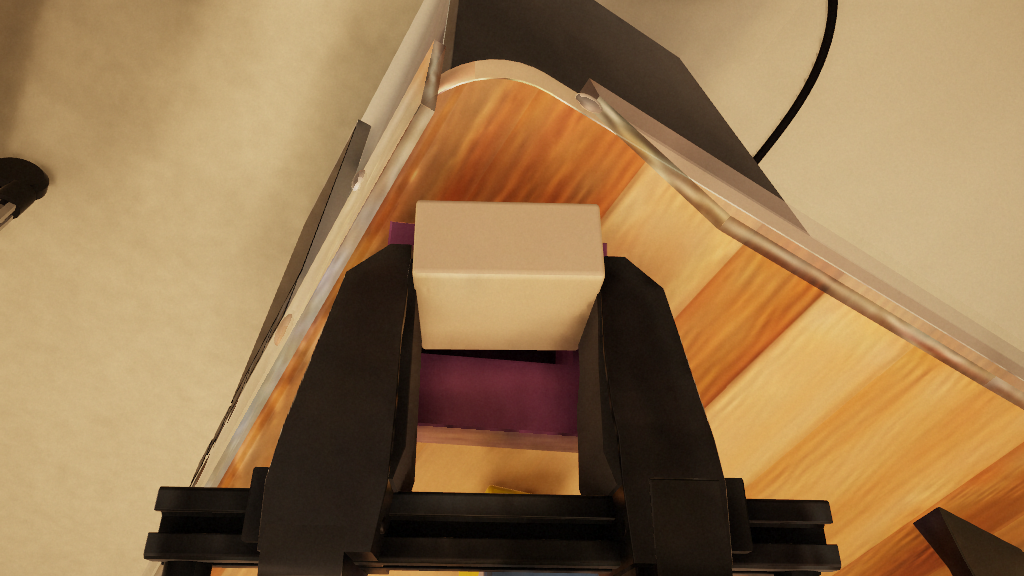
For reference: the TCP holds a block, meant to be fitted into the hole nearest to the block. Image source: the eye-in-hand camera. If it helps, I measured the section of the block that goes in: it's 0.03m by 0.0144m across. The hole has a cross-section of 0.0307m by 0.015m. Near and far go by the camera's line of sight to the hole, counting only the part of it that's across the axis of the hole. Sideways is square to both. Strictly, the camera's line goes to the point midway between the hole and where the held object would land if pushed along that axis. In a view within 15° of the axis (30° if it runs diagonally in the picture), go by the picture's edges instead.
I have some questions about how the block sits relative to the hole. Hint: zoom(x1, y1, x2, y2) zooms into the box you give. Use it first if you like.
zoom(330, 160, 630, 460)
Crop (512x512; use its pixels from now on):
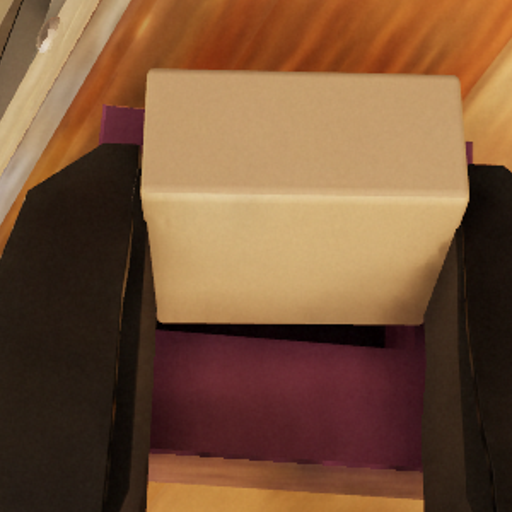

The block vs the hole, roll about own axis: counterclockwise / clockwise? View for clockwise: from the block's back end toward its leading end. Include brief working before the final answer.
Across its leading end, its midline runs from (159, 268) to (419, 271)
Matched to the hole, that would run from (159, 261) to (420, 277)
So it's rolled about 3° counterclockwise
Answer: counterclockwise

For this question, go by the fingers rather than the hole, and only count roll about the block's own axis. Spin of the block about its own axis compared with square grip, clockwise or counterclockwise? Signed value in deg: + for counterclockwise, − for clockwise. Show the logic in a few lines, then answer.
Across its leading end, its midline runs from (159, 268) to (419, 271)
Square in the fingers, that would run from (159, 265) to (420, 273)
So it's rolled about 1° counterclockwise
Answer: 1

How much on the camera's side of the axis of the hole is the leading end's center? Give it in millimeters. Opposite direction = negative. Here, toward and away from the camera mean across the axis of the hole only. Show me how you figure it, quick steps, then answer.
Leading end at (290, 269), hole at (287, 277)
Gap along the axis ≈ 2.7 mm
Pushed straight in, it lands at (287, 276)
Its miss has a component of 1.5 px farther from the camera
Scale that way ≈ 8.1 px/mm
Offset = 1.5 / 8.1 = 0.2 mm
Answer: -0.2

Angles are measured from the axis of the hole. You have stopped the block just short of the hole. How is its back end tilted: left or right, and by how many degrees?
Left, 6°

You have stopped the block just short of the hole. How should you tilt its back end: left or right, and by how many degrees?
Right, 6°

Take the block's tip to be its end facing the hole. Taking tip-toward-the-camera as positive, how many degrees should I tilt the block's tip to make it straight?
-5 degrees
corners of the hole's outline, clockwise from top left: (161, 205), (416, 229), (414, 350), (149, 329)
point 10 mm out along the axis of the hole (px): (298, 250)
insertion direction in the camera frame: [-0.14, 0.34, 0.93]
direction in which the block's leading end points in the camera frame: [-0.06, 0.45, 0.89]
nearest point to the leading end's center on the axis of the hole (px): (290, 270)
